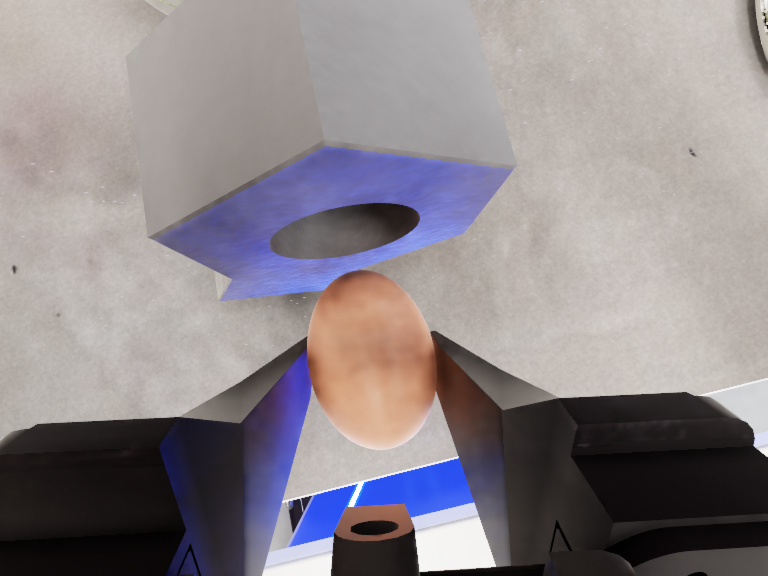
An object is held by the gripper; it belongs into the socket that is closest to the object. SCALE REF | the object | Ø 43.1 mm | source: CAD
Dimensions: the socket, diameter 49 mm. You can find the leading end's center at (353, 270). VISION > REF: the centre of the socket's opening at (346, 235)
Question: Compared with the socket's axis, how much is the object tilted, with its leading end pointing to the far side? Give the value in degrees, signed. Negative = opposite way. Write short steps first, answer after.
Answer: If it were straight, the object would be seen about 77° from end-on
It's seen about 88° from end-on
Its tail end leans 88 - 77 = 11° to the far side, so its leading end points to the near side
So: -11
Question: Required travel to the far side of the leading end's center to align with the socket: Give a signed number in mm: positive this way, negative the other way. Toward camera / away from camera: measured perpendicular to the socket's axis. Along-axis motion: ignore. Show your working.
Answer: Leading end at (353, 270), socket at (346, 235)
Gap along the axis ≈ 10.3 mm
Pushed straight in, it lands at (347, 242)
Its miss has a component of 6.6 px to the far side
Scale that way ≈ 0.9 px/mm
Offset = 6.6 / 0.9 = 7.3 mm
So: -7.3
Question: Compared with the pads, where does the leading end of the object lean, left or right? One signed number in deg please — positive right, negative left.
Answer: -10
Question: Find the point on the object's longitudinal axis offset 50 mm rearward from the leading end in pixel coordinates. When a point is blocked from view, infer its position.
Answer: (383, 412)
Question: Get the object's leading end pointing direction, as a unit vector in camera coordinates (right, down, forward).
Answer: [-0.21, -0.98, -0.03]
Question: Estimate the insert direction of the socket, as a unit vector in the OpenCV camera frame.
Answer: [-0.21, -0.96, 0.16]
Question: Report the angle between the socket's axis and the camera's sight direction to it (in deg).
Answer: 72°
